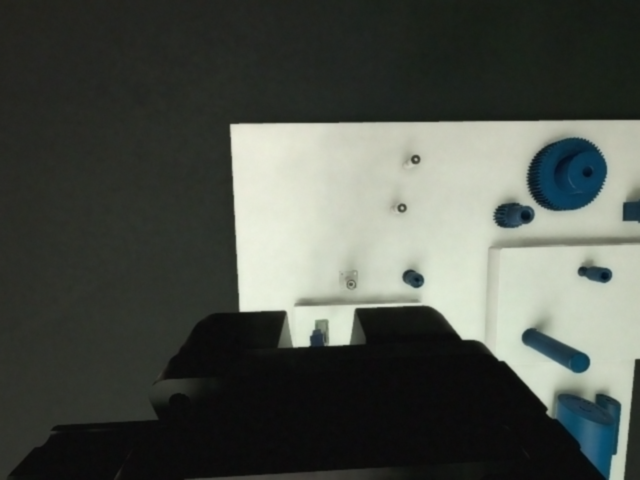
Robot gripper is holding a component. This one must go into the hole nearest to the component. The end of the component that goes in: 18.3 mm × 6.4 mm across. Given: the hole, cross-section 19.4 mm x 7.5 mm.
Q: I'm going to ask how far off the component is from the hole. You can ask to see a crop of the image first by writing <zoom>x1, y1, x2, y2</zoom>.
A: <zoom>260, 260, 360, 360</zoom>
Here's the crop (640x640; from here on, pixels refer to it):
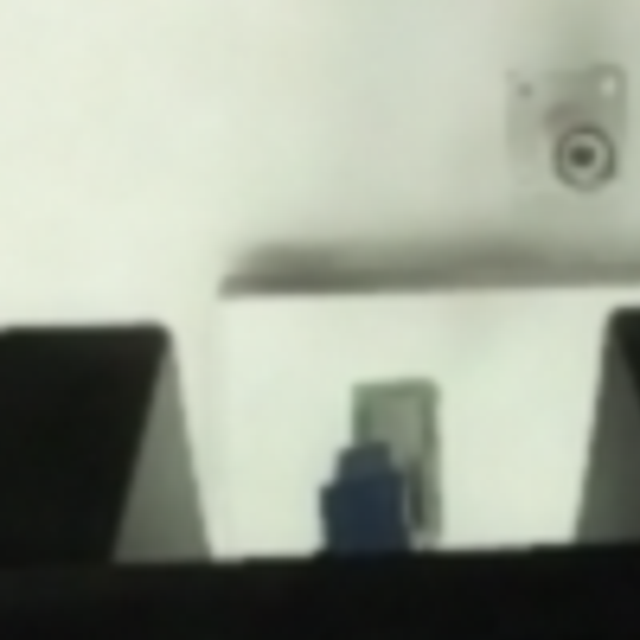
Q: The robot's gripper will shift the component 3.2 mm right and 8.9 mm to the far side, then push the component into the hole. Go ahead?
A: Not yet. Twist the component 9 degrees clockwise, as seen from its rear end. Then make that move, and push it straight in.
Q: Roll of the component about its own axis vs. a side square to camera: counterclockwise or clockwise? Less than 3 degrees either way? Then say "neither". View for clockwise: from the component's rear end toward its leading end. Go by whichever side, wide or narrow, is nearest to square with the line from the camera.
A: counterclockwise
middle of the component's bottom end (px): (375, 519)
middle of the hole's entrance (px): (397, 463)
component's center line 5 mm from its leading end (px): (376, 542)
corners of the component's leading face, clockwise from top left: (335, 450), (388, 440), (415, 587), (362, 597)
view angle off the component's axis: 29 degrees
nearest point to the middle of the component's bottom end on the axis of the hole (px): (407, 589)
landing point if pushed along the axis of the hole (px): (370, 403)
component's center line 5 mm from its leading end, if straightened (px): (376, 543)
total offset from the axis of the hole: 9.5 mm
